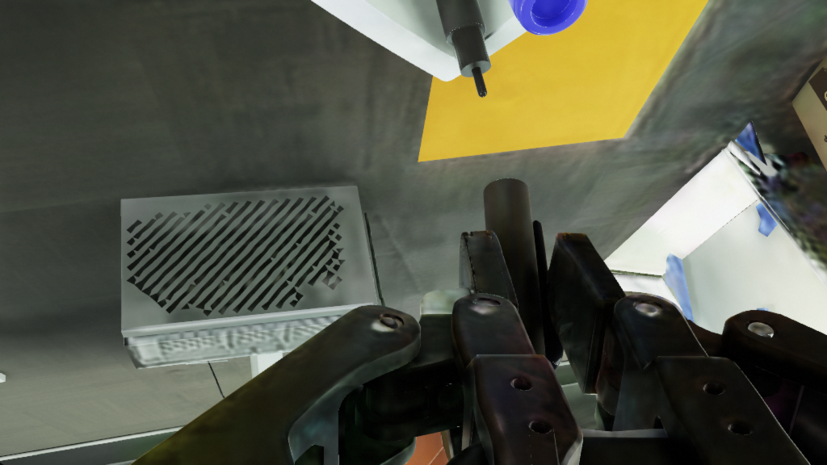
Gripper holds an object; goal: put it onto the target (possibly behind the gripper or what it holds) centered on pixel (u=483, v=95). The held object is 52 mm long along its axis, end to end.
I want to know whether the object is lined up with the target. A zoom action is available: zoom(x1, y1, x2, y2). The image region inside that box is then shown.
zoom(370, 50, 670, 350)
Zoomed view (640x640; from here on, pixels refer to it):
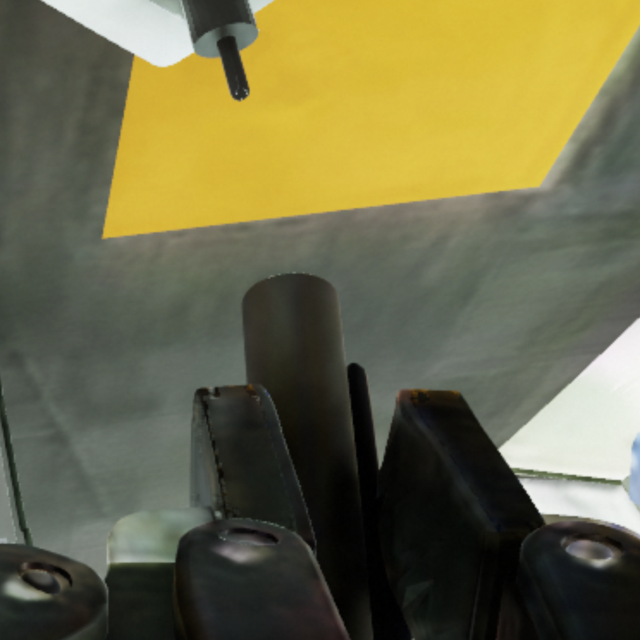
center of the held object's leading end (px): (289, 300)
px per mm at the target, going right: 7.5
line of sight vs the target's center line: 55.3 degrees

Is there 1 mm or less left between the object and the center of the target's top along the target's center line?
no
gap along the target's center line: 29 mm
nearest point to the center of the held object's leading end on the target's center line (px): (294, 284)
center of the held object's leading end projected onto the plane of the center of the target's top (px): (238, 115)

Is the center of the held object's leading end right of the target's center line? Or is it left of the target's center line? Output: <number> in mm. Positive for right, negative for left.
-1

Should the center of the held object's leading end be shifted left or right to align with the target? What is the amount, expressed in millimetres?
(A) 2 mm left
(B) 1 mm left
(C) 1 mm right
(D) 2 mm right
C

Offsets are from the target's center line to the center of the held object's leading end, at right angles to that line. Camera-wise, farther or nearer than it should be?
Farther

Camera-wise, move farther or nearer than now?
Nearer

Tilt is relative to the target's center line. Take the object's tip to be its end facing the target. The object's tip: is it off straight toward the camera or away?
Away, by 9.1°.
